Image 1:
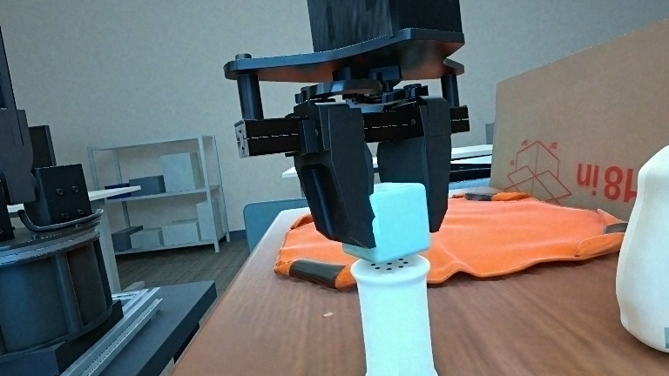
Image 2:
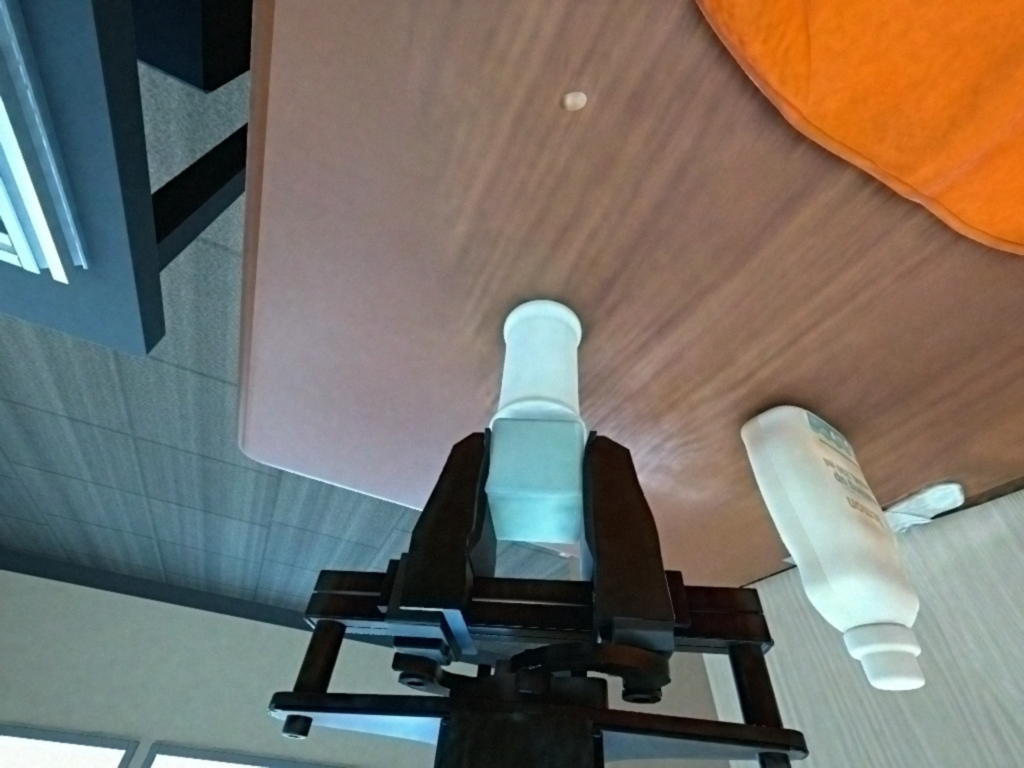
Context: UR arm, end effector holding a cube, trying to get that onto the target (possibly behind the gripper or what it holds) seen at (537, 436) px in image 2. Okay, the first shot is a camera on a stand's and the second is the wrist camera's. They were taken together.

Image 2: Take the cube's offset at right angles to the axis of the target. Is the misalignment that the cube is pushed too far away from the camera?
No
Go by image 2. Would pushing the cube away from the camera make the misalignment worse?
No
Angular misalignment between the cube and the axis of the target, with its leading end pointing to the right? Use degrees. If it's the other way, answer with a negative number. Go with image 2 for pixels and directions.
0
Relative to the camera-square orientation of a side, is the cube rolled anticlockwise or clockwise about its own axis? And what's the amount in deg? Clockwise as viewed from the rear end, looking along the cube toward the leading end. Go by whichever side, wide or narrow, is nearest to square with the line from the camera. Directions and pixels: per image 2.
anticlockwise, 1°
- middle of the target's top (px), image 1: (389, 263)
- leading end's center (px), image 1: (385, 252)
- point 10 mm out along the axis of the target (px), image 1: (386, 237)
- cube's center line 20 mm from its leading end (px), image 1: (380, 200)
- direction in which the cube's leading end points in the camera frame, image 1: [0.12, 0.99, 0.10]
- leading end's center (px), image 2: (537, 443)
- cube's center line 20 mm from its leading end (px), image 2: (534, 504)
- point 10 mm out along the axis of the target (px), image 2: (535, 464)
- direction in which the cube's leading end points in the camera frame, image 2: [0.07, -0.72, 0.69]
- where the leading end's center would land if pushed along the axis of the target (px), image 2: (538, 432)
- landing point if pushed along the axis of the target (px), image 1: (386, 262)
